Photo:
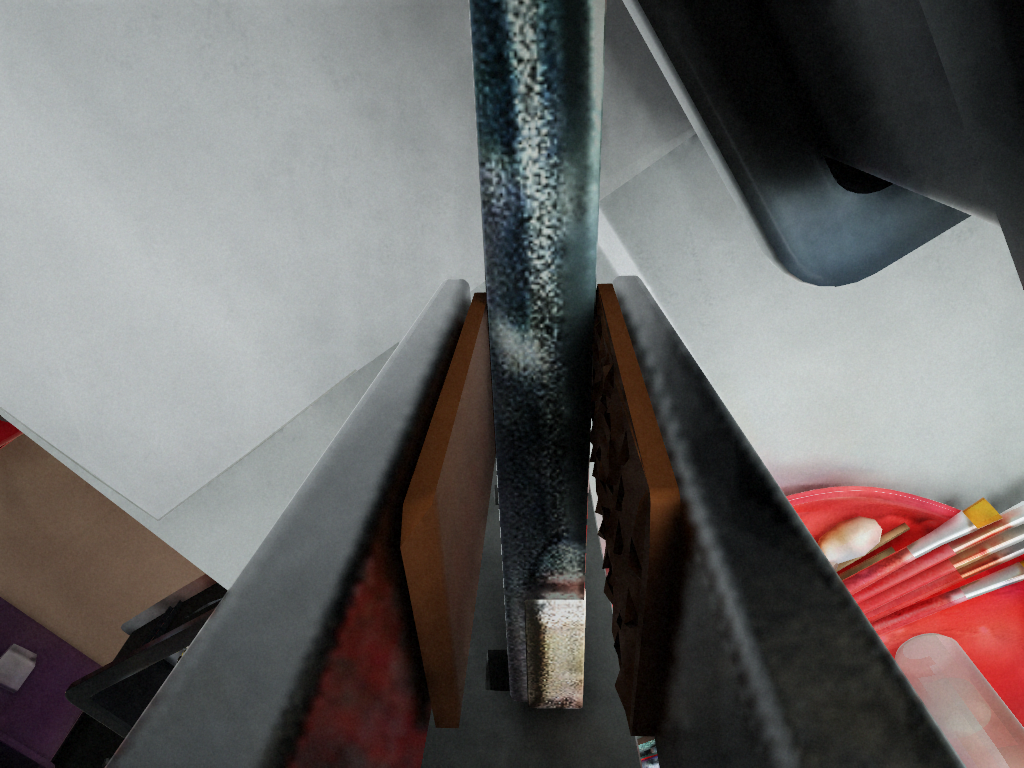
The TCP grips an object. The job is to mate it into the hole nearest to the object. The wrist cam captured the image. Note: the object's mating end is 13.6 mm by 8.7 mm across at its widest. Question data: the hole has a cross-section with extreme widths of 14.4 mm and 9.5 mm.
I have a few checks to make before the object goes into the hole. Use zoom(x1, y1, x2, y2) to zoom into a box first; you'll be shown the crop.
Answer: zoom(400, 478, 690, 768)
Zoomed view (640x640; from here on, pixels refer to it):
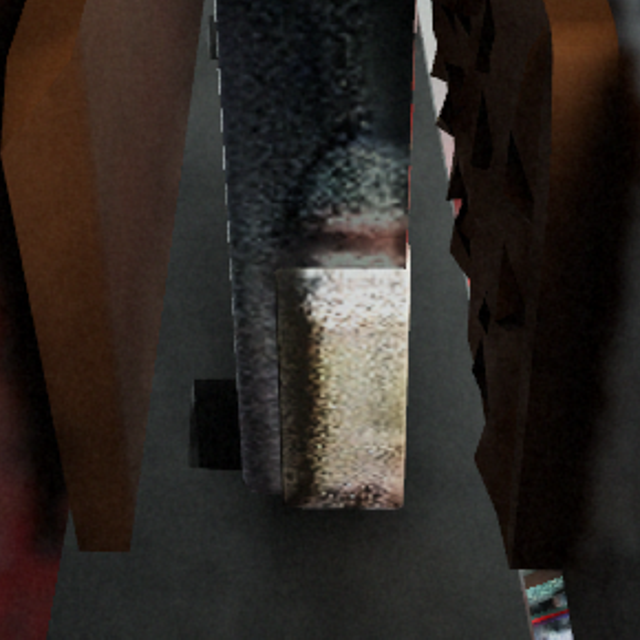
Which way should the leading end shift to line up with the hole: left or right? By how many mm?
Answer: left, 5 mm
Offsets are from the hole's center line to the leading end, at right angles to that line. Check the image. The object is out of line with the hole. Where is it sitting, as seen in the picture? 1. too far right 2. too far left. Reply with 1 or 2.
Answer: 1
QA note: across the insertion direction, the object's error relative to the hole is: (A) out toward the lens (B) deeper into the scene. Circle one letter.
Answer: A
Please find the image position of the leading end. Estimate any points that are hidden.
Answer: [325, 468]
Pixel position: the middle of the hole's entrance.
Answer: [268, 422]
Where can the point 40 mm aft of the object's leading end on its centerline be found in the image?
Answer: [320, 113]
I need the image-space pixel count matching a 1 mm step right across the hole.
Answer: 11.0
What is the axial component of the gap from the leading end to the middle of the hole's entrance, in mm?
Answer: 1 mm
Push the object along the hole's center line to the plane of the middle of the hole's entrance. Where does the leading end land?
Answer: [325, 473]
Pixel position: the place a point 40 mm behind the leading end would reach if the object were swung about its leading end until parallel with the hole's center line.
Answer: [321, 115]
